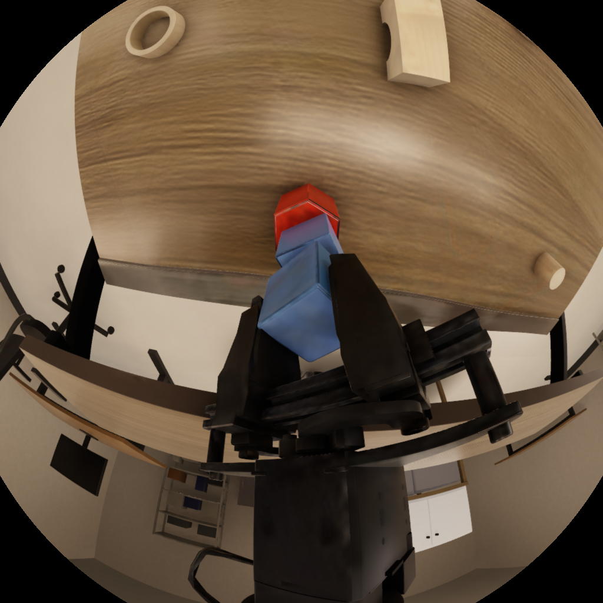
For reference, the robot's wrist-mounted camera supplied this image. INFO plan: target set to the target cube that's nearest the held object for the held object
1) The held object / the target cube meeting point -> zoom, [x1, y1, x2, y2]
[230, 210, 380, 360]
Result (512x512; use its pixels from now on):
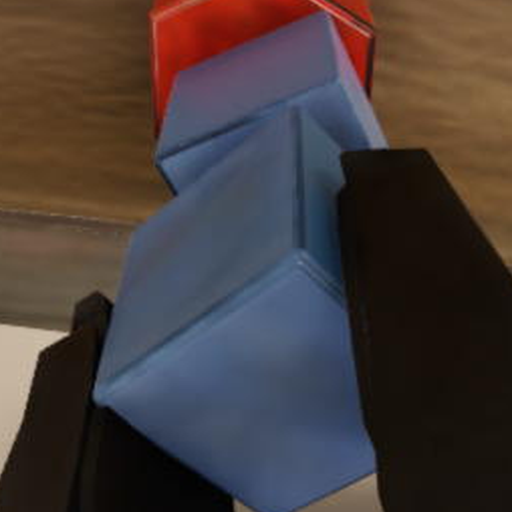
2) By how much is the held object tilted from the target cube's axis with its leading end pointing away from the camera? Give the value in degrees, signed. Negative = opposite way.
-1
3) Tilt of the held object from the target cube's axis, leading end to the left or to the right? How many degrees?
right, 1°
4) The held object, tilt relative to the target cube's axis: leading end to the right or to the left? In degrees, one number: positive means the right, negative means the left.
1
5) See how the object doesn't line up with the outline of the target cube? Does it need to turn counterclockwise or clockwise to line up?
clockwise
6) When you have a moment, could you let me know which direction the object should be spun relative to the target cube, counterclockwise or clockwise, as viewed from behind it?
Clockwise
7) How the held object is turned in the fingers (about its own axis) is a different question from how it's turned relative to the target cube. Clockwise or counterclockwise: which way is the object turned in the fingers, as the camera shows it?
counterclockwise
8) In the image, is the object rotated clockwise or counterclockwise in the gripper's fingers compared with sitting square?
counterclockwise
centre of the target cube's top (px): (287, 206)
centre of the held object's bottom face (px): (284, 245)
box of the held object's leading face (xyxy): [125, 101, 441, 360]
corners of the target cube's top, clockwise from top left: (146, 158), (340, 77), (417, 252), (243, 313)
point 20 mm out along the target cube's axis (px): (289, 296)
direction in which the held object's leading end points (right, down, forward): [0.04, -0.65, 0.76]
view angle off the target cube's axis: 33°
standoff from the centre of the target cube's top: 9.4 mm
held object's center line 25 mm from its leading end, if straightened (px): (286, 381)
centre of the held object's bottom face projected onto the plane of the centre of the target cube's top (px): (284, 206)
